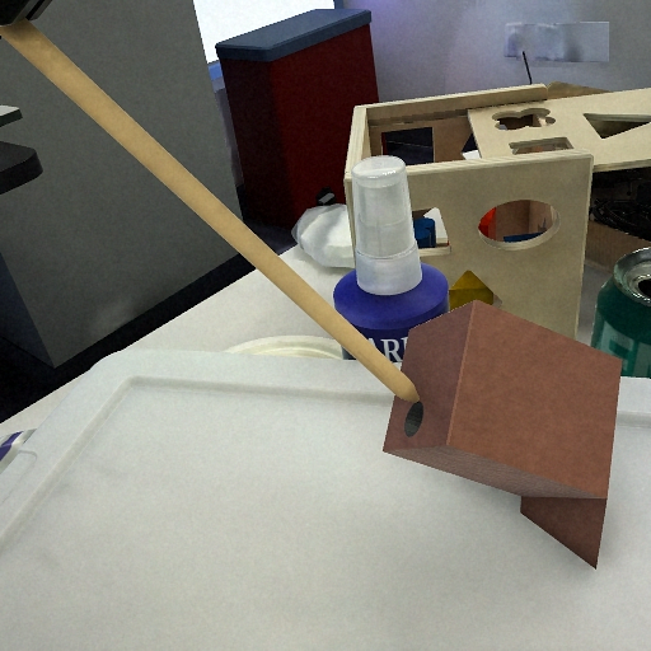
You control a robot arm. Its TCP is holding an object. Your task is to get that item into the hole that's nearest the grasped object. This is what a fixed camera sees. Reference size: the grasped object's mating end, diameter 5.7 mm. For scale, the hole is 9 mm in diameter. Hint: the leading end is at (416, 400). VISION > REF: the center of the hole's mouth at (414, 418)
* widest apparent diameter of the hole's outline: 34 px
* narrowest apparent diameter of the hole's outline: 15 px
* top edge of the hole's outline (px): (419, 402)
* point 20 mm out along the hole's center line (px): (348, 396)
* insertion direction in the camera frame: [0.90, 0.34, 0.28]
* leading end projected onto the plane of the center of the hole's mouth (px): (420, 401)
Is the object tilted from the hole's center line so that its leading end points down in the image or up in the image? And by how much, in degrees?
down, 20°
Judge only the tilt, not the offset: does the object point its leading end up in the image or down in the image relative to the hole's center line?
down
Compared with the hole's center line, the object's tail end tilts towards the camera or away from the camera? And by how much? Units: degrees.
towards, 7°
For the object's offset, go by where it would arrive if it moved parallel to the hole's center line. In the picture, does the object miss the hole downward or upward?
It misses upward in the picture.
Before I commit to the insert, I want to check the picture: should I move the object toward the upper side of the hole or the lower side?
Move it toward the lower side in the picture.
